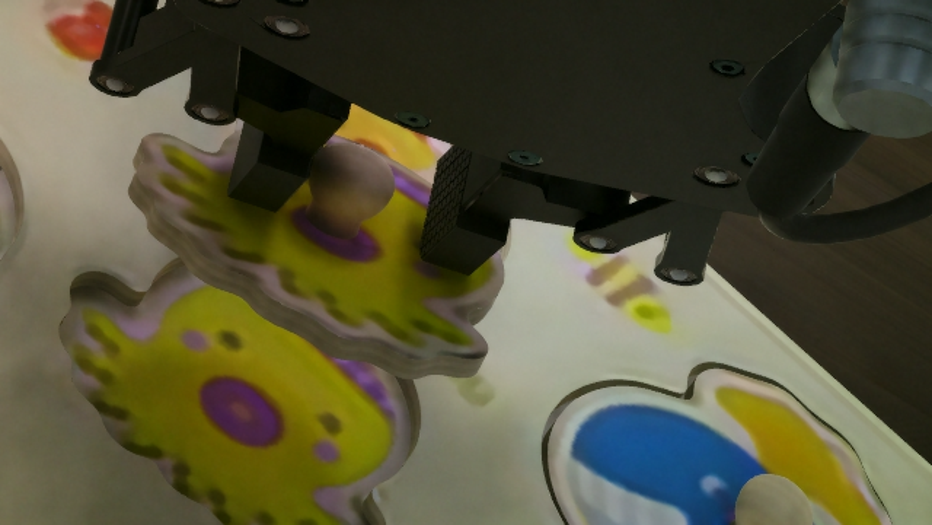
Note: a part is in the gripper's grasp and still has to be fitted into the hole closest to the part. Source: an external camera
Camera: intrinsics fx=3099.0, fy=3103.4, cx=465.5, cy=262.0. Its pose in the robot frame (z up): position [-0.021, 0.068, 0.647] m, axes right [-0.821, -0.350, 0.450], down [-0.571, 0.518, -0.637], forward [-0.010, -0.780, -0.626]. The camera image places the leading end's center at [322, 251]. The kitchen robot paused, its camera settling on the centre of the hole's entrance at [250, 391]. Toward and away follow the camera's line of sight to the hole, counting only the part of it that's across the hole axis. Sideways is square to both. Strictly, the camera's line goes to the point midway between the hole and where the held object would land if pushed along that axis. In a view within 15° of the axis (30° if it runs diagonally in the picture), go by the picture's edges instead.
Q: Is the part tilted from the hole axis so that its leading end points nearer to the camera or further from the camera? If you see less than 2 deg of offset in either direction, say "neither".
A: nearer

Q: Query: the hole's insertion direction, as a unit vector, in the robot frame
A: [0.00, 0.00, -1.00]

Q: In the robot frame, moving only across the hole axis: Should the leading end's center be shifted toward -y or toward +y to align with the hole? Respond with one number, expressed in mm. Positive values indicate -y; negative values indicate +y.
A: -2.3

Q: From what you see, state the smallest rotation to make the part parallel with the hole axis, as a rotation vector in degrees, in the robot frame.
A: [-11, -8, 0]

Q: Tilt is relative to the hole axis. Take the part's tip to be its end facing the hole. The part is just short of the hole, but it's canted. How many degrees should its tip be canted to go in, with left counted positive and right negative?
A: +7.2°

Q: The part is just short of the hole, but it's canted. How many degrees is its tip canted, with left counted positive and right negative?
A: -7.2°

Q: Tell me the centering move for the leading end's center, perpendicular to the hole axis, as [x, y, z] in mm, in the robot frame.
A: [-2.7, 2.3, 0.0]

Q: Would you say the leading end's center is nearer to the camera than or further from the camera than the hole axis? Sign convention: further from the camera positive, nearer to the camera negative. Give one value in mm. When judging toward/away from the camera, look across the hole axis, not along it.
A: +2.4

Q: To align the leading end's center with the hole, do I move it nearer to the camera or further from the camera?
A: nearer

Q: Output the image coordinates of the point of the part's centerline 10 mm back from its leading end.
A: [348, 196]

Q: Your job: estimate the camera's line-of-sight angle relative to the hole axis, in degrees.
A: 47.1

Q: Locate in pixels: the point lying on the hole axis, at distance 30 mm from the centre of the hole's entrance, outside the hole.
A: [333, 265]

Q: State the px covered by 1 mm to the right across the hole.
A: 6.6

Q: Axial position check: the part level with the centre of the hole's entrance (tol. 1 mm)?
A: no

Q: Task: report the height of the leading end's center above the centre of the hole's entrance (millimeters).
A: 29.1

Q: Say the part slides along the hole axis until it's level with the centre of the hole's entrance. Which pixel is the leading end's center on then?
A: [242, 373]

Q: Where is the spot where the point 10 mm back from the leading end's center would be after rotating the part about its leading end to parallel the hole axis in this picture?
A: [351, 206]

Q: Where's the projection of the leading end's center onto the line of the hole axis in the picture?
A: [331, 269]

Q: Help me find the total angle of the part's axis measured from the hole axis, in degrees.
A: 13.5
